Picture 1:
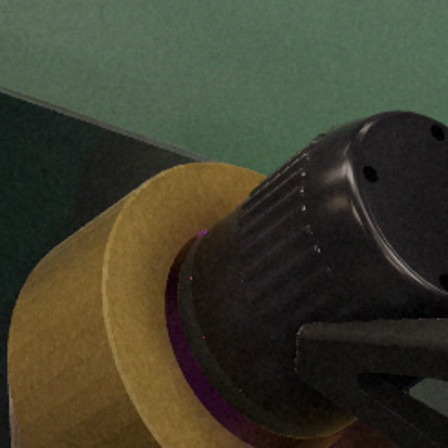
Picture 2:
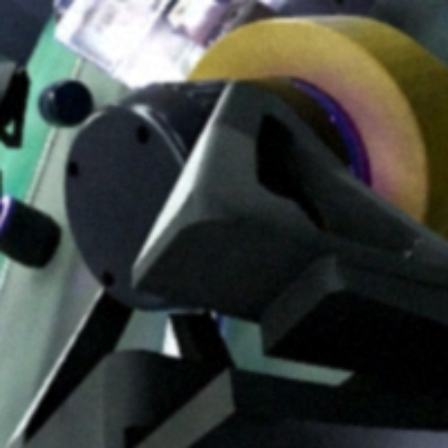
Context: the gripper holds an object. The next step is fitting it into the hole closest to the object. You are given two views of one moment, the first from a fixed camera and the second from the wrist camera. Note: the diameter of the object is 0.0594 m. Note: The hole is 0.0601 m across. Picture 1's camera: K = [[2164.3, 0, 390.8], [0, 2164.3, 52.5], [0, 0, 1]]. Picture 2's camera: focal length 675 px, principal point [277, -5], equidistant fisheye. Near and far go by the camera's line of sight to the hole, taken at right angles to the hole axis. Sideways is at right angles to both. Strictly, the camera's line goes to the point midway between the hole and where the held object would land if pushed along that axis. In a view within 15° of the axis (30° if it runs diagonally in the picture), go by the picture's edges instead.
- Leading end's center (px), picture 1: [272, 330]
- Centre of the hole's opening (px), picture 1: [265, 338]
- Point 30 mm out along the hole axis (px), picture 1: [346, 288]
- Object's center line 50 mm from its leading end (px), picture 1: [402, 234]
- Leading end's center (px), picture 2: [282, 170]
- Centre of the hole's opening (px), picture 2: [283, 171]
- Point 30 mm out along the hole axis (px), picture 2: [224, 194]
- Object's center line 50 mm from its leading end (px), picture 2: [166, 200]
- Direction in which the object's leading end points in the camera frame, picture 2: [0.58, 0.05, 0.81]
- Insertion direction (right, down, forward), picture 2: [0.55, 0.00, 0.83]
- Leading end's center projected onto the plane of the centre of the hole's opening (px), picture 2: [286, 168]
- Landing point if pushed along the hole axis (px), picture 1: [266, 334]
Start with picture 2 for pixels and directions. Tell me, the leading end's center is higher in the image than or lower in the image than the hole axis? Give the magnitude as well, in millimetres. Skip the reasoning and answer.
Higher, 0.6 mm
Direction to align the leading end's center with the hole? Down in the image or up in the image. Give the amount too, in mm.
Down, 0.6 mm
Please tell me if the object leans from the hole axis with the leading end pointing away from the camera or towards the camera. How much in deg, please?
Towards, 0.7°
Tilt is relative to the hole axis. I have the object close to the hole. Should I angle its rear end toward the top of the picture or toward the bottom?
Bottom
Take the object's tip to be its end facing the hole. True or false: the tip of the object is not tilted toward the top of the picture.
True
